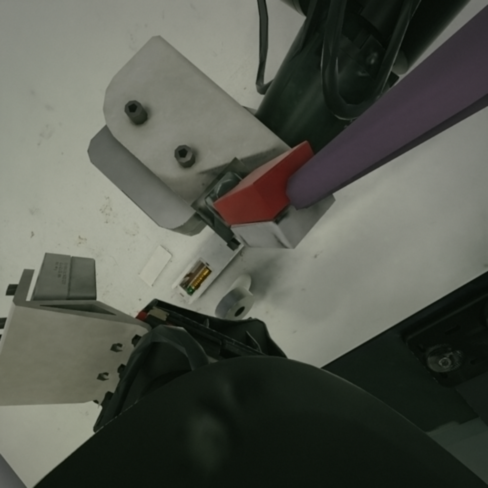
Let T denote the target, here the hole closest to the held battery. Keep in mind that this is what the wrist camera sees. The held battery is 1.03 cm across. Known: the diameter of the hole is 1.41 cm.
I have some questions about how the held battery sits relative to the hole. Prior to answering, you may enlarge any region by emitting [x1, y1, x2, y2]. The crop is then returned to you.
[200, 280, 300, 380]
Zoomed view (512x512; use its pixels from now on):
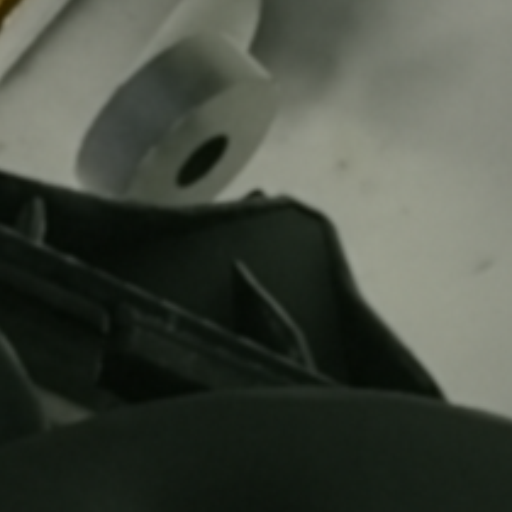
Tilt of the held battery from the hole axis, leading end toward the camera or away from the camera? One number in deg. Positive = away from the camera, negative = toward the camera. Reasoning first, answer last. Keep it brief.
If it were straight, the held battery would be seen about 72° from end-on
It's seen about 72° from end-on
Its back end leans 72 - 72 = 0°
Final answer: 0
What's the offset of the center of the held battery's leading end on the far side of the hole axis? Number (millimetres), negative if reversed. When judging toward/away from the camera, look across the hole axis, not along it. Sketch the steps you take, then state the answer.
Leading end at [240, 201], hole at [202, 161]
Gap along the axis ≈ 8.4 mm
Pushed straight in, it lands at [214, 171]
Its miss has a component of 15.8 px away from the camera
Scale that way ≈ 1.75 px/mm
Offset = 15.8 / 1.75 = 9.0 mm
Final answer: 9.0
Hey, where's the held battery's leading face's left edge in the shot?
[223, 218]
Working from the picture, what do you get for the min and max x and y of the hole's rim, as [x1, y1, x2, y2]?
[176, 134, 228, 187]
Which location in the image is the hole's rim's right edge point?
[227, 136]
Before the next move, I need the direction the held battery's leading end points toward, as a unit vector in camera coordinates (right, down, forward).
[-0.66, -0.52, 0.54]
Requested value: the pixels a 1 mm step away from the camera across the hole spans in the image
1.8
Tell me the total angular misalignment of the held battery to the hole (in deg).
1
